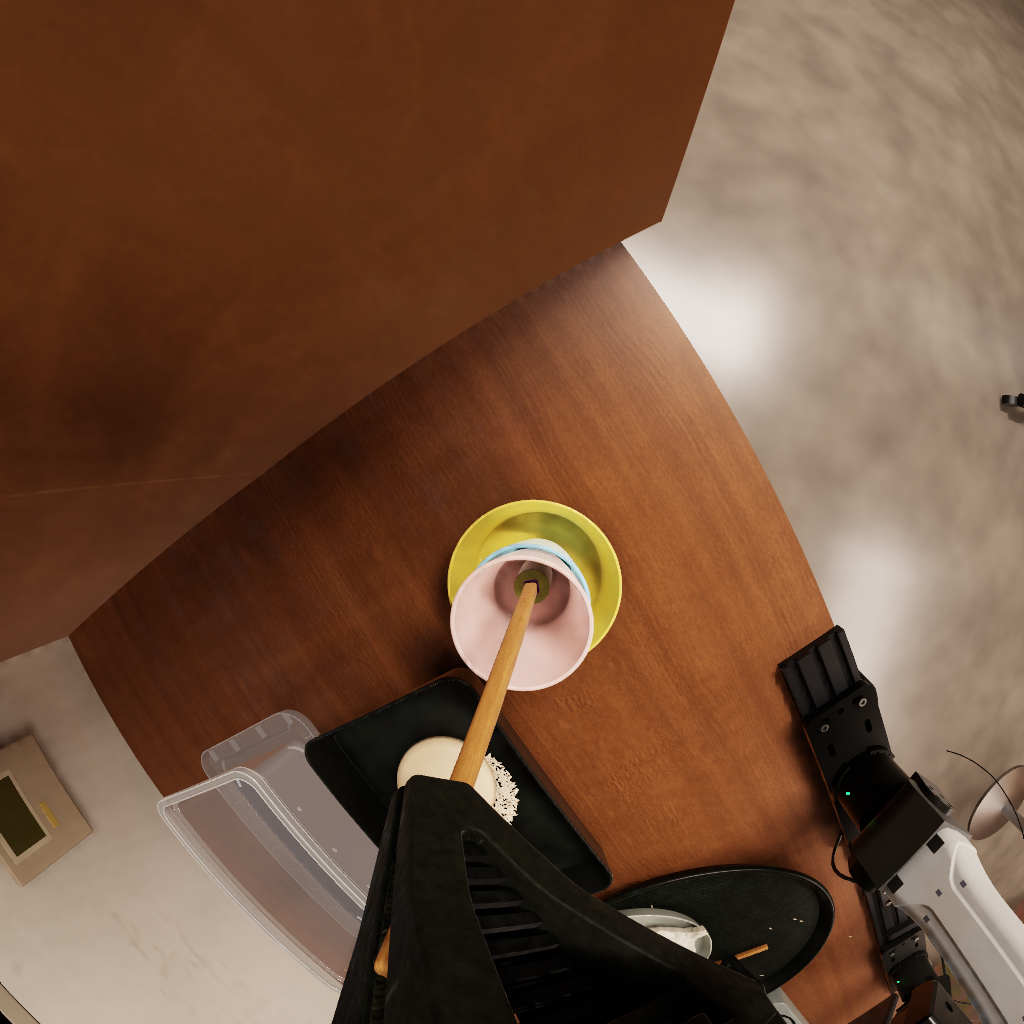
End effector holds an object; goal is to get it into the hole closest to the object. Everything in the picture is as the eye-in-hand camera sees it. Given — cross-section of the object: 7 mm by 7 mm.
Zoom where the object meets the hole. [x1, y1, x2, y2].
[490, 540, 590, 640]
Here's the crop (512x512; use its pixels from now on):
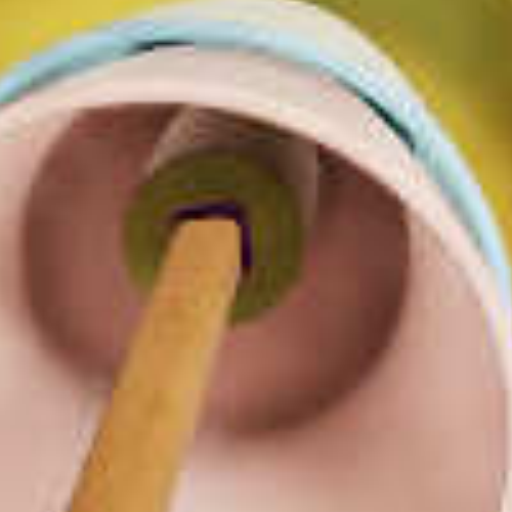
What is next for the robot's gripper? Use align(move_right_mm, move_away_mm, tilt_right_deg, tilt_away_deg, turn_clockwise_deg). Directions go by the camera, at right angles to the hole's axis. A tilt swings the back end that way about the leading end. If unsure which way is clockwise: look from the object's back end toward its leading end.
align(0.2, 4.8, 0, 0, -5)
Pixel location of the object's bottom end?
[209, 248]
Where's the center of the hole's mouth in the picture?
[212, 241]
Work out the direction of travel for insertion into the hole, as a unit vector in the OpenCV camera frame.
[0.12, -0.11, 0.99]
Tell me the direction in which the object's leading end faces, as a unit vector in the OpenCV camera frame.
[0.12, -0.11, 0.99]
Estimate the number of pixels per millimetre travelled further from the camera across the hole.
8.1
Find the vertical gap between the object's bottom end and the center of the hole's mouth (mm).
20 mm
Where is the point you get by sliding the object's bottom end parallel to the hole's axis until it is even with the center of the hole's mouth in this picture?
[224, 204]
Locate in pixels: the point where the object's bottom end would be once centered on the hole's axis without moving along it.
[197, 287]
